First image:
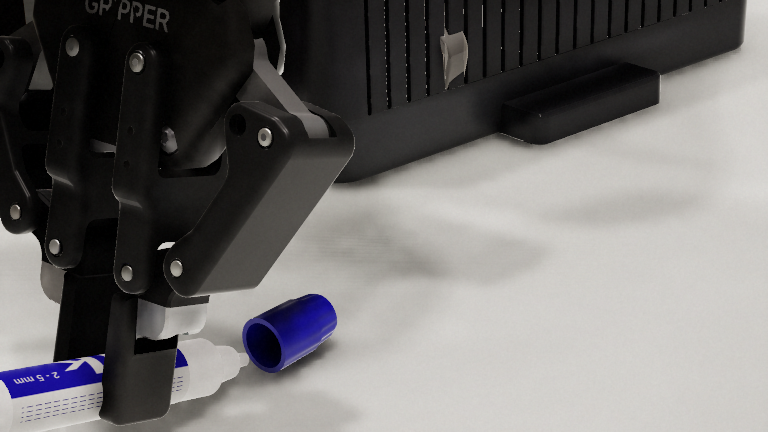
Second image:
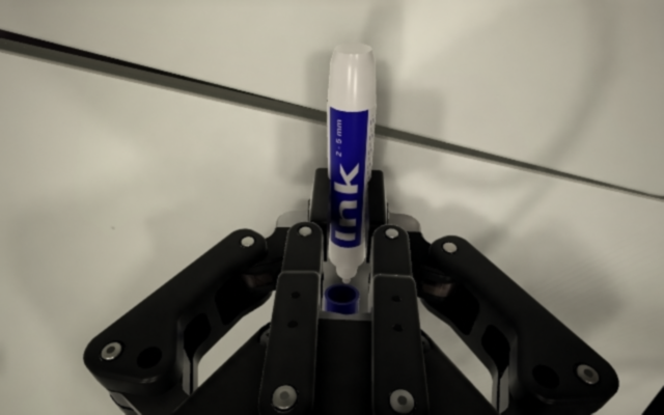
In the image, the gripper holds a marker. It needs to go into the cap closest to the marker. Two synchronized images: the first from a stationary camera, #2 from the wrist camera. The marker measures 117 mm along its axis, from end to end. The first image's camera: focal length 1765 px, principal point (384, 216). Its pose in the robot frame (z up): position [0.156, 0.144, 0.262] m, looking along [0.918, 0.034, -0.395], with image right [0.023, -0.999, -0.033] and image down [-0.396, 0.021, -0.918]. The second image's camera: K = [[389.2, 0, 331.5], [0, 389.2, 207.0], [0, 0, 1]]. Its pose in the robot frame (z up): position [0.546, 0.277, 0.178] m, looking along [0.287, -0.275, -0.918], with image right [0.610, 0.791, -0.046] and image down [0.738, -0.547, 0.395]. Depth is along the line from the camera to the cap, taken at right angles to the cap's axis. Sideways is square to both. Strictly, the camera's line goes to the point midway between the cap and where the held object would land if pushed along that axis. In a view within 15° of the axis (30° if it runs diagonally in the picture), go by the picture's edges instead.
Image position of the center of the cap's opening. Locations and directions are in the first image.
(263, 345)

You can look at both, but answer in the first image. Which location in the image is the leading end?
(244, 359)

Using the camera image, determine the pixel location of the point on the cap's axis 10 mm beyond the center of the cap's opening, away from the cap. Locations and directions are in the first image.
(241, 357)

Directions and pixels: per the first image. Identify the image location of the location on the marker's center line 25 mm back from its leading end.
(187, 370)

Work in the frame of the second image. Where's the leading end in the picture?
(346, 280)

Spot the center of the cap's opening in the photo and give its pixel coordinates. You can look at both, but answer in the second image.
(341, 294)

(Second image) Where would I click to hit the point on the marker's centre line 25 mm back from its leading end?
(347, 246)

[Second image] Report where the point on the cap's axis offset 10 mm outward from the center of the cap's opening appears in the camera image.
(342, 277)

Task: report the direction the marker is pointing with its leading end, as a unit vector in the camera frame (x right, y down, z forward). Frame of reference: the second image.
[0.00, 0.78, 0.63]

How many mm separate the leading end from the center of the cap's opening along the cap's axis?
6.6 mm

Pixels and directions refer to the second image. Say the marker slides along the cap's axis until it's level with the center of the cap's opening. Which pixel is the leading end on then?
(345, 291)

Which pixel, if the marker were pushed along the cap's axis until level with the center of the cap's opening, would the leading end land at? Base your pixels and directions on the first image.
(259, 350)

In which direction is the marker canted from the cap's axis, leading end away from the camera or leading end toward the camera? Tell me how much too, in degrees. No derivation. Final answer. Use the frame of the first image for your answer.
9.5 degrees away

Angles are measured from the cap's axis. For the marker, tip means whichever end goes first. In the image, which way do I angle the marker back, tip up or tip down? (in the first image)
Tip up

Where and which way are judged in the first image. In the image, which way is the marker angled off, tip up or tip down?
Tip down

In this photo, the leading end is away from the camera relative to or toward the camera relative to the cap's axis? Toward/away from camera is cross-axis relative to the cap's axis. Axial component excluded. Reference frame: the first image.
away

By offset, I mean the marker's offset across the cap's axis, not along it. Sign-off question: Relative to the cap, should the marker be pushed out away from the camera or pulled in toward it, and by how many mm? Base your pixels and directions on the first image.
In toward the camera, 3.2 mm
